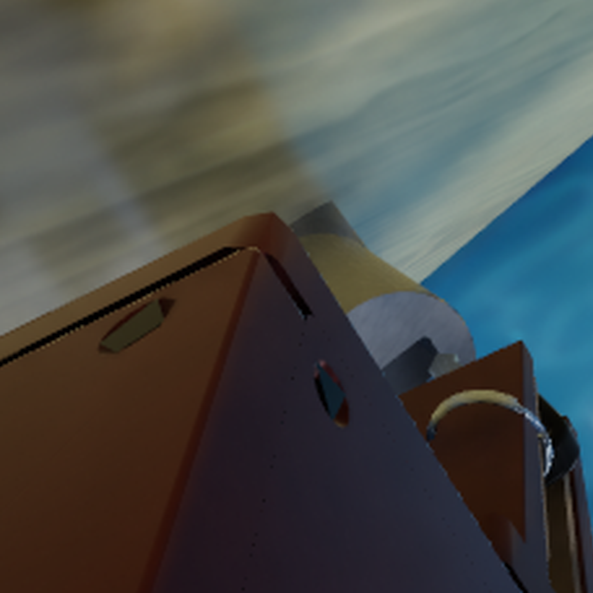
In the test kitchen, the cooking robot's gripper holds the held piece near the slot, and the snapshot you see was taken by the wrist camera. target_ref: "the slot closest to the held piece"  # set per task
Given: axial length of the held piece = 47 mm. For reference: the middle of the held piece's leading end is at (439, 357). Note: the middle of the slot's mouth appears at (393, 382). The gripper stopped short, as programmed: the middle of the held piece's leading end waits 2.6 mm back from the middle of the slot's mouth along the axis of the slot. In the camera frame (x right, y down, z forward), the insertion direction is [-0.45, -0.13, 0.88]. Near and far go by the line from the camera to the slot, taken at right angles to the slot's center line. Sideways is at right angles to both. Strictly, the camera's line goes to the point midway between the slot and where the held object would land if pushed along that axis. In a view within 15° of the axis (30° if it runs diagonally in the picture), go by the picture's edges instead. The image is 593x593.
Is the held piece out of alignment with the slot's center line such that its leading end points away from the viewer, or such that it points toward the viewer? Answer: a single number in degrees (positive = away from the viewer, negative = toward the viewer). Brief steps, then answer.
Leading end at (439, 357)
10 mm back along its center line: (454, 383)
If it were straight, that would be at (466, 378)
The difference has a component of 6.5 px toward the viewer
At about 5.46 px/mm, that's 6.5 / 5.46 = 1.2 mm
Its tail end leans asin(1.2 / 10) = 7° that way, so its leading end points away from the viewer
So: 7
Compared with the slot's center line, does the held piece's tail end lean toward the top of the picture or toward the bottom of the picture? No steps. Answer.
Down
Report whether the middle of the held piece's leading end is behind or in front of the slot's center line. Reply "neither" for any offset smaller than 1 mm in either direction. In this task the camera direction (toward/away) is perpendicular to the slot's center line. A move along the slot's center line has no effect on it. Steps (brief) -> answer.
Leading end at (439, 357), slot at (393, 382)
Gap along the axis ≈ 2.6 mm
Pushed straight in, it lands at (432, 352)
Its miss has a component of 12.0 px away from the viewer
Scale that way ≈ 5.29 px/mm
Offset = 12.0 / 5.29 = 2.3 mm
So: Behind
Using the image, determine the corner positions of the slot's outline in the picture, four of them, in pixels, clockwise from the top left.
(340, 401), (426, 333), (445, 364), (360, 432)
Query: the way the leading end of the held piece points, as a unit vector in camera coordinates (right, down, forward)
[-0.25, -0.19, 0.95]
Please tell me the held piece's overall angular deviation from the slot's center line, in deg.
12°
